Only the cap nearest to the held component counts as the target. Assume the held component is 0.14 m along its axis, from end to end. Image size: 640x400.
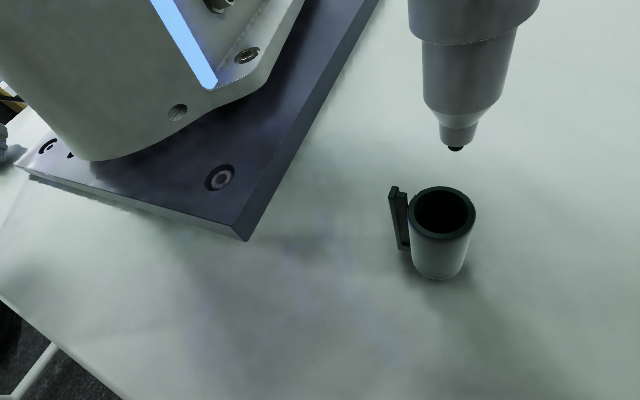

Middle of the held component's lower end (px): (455, 148)
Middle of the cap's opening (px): (440, 211)
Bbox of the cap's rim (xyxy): [413, 190, 468, 233]
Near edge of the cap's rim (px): (438, 233)
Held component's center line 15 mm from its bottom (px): (460, 94)
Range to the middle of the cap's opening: 8.4 cm
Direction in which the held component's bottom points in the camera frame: [0.30, 0.56, 0.77]
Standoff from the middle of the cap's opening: 17.5 mm
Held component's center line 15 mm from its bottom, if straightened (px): (460, 95)
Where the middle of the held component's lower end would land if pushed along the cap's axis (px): (451, 190)
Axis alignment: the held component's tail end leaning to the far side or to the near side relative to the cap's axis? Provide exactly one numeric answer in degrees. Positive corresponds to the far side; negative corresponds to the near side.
0.8
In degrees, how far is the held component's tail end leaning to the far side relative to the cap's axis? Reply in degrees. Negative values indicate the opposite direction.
0.8
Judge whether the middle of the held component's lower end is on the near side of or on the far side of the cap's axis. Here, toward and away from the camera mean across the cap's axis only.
Far side
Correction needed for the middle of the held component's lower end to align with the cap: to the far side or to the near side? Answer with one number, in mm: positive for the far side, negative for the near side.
-6.9
